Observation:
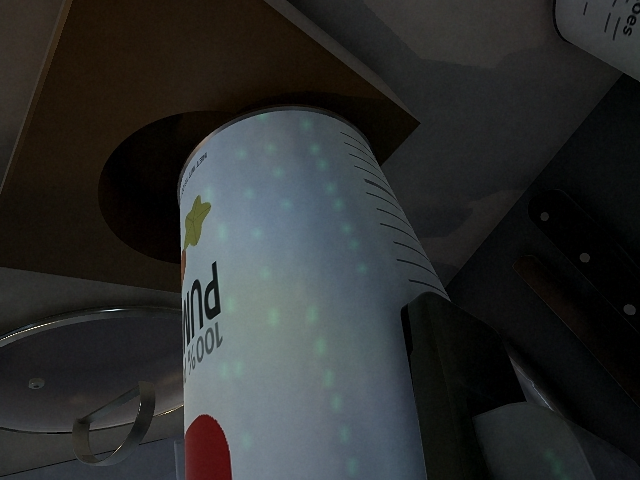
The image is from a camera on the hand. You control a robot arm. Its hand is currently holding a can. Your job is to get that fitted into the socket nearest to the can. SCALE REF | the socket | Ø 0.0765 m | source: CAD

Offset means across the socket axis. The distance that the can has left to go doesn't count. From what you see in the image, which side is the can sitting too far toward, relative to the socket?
The right
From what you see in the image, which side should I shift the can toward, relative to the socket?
The left
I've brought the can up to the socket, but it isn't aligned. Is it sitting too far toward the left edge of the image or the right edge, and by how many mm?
The right edge, 26.8 mm
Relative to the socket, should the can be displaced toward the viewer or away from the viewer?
Away from the viewer
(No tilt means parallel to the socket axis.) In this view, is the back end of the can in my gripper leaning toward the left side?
Yes
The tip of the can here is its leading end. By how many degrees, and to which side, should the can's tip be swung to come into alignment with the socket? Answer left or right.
5 degrees, left
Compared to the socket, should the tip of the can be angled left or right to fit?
Left.
